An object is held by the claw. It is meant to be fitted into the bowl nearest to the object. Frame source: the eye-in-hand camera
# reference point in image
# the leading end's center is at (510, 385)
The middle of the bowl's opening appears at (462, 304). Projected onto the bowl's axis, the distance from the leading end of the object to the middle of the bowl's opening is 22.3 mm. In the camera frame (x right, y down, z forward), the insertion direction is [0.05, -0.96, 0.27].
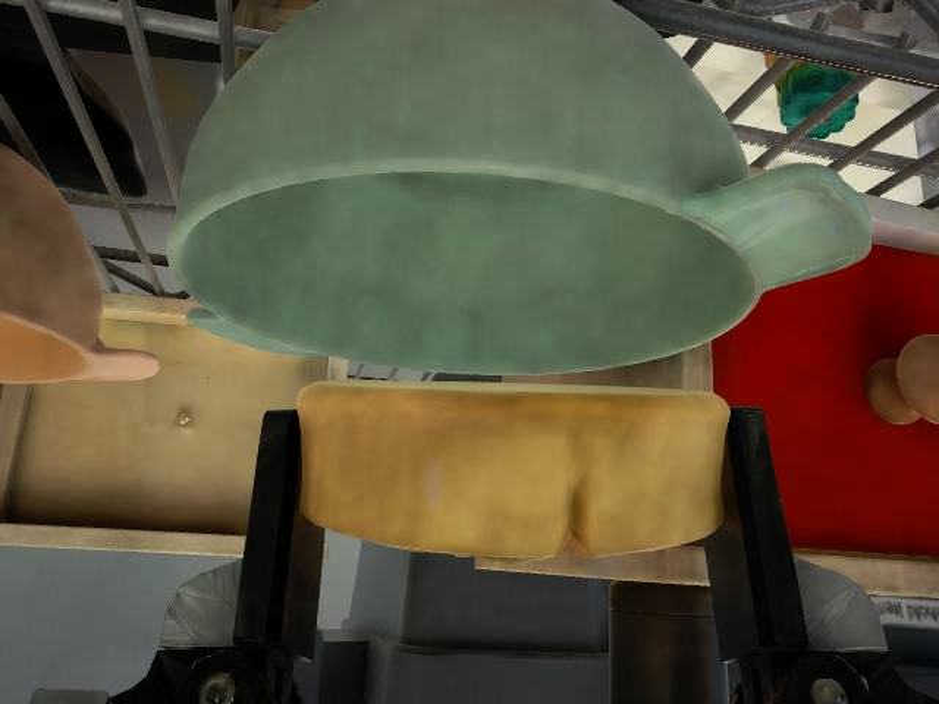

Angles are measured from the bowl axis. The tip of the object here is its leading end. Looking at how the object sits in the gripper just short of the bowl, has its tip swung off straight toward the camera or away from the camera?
Its tip has swung 14° toward the camera.
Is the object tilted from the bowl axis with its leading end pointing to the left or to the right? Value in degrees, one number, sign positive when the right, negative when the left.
-1
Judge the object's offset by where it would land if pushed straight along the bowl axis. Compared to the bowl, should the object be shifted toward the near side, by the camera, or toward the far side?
Toward the far side, 21.8 mm.
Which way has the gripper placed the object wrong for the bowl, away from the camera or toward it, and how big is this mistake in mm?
Toward the camera, 21.8 mm.
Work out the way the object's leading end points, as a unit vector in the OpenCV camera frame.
[0.03, -1.00, 0.02]
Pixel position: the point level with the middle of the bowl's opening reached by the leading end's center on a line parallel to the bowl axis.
(514, 268)
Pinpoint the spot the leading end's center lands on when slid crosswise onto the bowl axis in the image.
(457, 407)
